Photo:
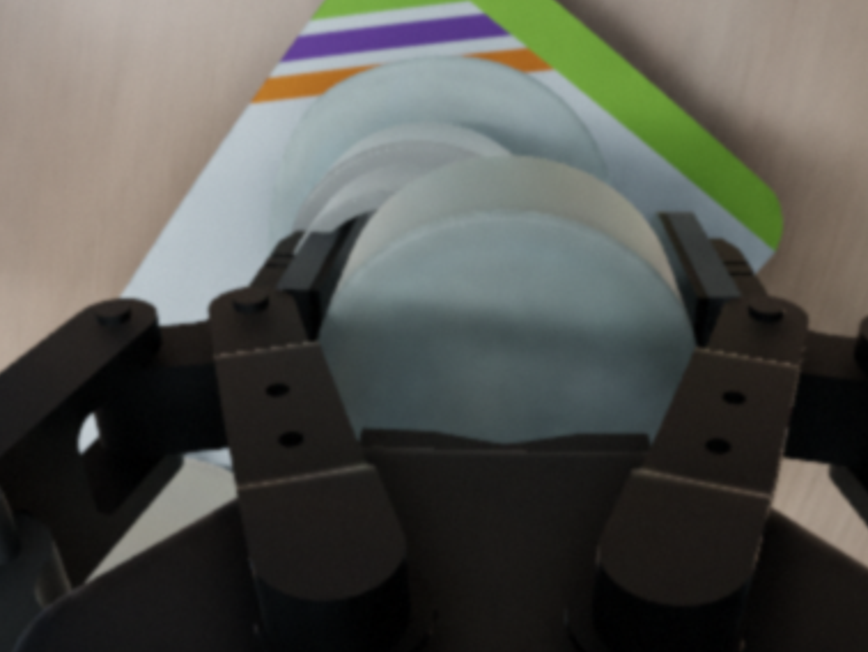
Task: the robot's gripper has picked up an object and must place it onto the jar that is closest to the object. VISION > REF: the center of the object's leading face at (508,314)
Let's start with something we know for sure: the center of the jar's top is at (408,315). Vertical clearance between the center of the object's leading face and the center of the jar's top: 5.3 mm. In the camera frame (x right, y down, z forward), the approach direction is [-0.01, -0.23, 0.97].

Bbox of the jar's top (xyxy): [279, 189, 541, 428]
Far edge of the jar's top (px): (394,428)
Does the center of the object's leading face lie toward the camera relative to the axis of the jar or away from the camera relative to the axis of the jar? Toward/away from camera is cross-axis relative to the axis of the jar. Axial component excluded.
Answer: Toward
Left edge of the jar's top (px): (279,293)
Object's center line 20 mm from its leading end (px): (506,381)
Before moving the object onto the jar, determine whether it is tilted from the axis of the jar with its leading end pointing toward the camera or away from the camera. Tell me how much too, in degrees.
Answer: Toward, 5°
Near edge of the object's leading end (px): (537,157)
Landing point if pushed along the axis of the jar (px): (508,301)
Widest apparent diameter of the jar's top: 262 px
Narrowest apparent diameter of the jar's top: 236 px
